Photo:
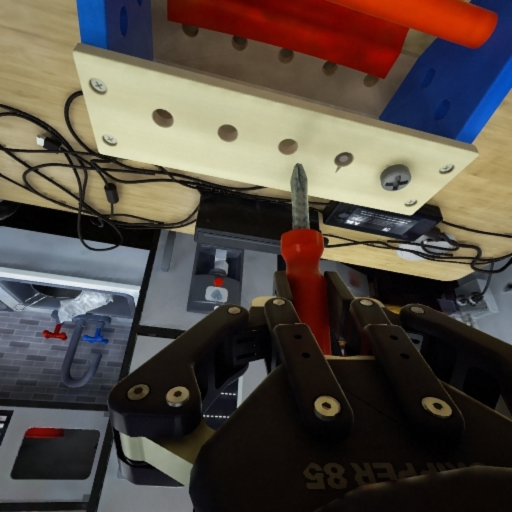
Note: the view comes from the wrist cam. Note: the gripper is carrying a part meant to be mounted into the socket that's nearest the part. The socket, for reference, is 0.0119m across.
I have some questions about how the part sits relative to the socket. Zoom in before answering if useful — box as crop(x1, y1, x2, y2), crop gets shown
crop(280, 130, 380, 230)
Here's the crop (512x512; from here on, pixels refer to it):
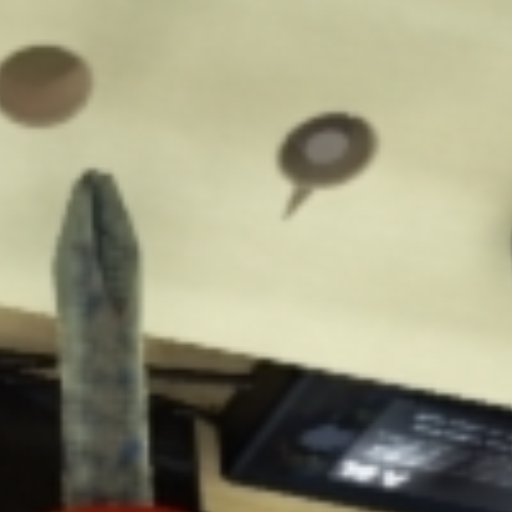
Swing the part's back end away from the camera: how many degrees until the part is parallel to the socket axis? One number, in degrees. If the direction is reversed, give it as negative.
-9
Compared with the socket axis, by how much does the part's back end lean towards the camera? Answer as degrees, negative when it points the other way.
-9
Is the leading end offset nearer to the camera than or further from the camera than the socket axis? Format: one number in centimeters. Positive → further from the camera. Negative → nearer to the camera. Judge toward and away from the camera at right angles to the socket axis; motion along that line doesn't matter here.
0.50
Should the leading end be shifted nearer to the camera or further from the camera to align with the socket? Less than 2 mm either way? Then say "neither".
Nearer
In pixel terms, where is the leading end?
(94, 178)
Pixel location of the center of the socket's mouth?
(41, 87)
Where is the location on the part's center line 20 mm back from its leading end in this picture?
(99, 313)
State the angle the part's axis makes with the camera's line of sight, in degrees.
53 degrees
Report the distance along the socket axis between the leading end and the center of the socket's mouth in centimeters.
1.18 cm
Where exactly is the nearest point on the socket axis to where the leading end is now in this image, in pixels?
(42, 151)
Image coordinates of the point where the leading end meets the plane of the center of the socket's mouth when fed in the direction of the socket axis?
(91, 114)
